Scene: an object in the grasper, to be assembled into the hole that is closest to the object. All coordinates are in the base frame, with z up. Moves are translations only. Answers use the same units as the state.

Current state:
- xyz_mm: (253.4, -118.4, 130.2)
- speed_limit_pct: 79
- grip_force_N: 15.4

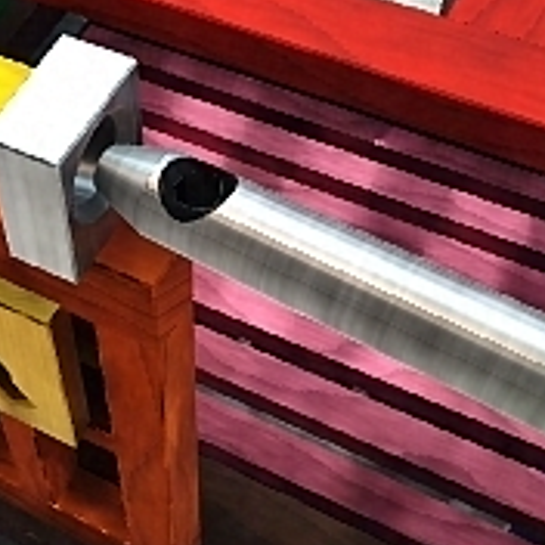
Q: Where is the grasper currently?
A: (253.4, -118.4, 130.2)

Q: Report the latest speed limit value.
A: 79%
